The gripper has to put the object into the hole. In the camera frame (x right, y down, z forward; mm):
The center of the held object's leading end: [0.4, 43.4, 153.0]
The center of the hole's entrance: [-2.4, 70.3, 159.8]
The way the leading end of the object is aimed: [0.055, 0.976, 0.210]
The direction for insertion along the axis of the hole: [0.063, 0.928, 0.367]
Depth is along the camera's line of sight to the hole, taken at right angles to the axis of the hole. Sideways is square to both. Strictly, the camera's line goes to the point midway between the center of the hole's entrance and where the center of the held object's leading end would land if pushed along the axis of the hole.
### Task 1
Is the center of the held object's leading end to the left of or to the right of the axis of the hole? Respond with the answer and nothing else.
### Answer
Right
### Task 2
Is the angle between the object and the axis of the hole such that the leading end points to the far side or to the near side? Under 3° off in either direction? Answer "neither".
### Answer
Near side
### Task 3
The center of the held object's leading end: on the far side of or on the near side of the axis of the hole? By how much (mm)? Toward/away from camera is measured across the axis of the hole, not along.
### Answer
3 mm to the far side
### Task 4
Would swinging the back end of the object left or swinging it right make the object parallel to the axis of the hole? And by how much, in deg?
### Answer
1° left
